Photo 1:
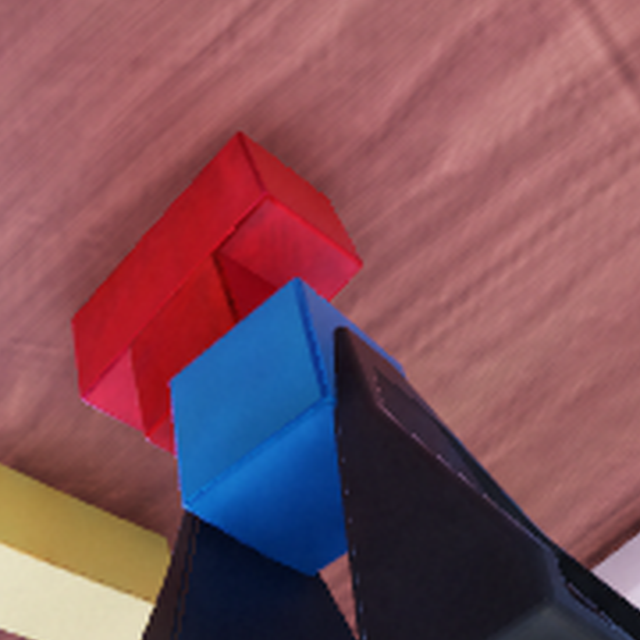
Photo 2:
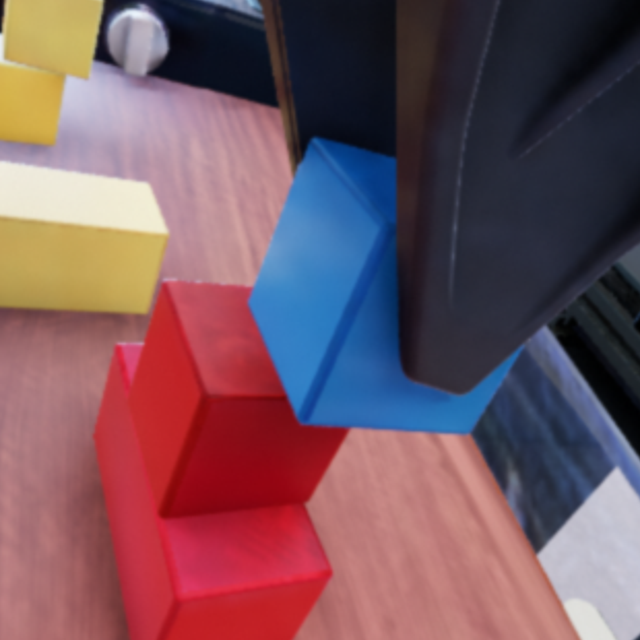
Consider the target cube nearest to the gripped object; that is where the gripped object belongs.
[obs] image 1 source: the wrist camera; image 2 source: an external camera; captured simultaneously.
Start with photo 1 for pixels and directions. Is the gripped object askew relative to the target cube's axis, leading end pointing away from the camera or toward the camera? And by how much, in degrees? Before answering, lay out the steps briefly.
If it were straight, the gripped object would be seen about 41° from end-on
It's seen about 42° from end-on
Its tail end leans 42 - 41 = 1° away from the camera, so its leading end points toward the camera
Final answer: 1° toward

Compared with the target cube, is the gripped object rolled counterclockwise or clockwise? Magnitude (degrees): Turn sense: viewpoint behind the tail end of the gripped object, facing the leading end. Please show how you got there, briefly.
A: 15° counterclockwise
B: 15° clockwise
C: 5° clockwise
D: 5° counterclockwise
Across its leading end, its midline runs from [224, 419] to [352, 320]
Matched to the target cube, that would run from [229, 423] to [347, 316]
So it's rolled about 5° clockwise
Final answer: C

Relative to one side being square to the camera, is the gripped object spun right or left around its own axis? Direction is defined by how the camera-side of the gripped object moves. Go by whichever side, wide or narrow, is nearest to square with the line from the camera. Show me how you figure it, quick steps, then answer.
Across its leading end, its midline runs from [224, 419] to [352, 320]
Square to the camera, that would run from [201, 390] to [370, 352]
So it's rolled about 32° left
Final answer: Left

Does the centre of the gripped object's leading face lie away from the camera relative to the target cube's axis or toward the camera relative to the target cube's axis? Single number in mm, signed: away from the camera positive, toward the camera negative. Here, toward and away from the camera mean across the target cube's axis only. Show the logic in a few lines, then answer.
Photo 1: leading end at [286, 371], target cube at [253, 421]
Photo 2: leading end at [352, 368], target cube at [265, 335]
Let g be the gap along the axis, d the offset away from photo 1's camera, and s the offset to the right in photo 1
s ≈ 8.4 mm
In photo 1 it looks -6.4 mm out along the axis: 0.68 g + 0.73 d - 0.02 s = -6.4
In photo 2 it looks 14.3 mm across the axis (right is positive): -1.0 d - 0.03 s = 14.3
Solving: g = 6.5 mm, d = -14.6 mm
Final answer: -14.6

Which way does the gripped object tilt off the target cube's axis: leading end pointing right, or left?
Right

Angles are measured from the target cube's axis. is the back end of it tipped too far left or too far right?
left

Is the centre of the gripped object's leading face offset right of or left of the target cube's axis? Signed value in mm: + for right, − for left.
+8.4

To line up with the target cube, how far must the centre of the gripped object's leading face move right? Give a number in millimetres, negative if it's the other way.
-8.4

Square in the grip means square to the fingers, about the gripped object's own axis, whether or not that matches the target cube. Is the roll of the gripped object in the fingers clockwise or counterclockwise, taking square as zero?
Clockwise
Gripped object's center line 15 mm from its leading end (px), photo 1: [300, 433]
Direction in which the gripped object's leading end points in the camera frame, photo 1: [-0.25, -0.58, 0.77]
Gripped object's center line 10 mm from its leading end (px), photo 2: [377, 314]
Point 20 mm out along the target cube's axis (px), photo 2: [306, 236]
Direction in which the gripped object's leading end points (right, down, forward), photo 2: [-0.35, 0.81, 0.47]
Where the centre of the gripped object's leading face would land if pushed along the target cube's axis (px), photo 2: [337, 398]
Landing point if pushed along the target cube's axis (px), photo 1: [277, 348]

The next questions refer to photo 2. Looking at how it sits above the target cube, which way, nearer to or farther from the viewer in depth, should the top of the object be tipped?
Toward the viewer

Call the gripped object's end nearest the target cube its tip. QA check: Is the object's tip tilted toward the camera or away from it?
The tip is tilted 5° toward the camera.
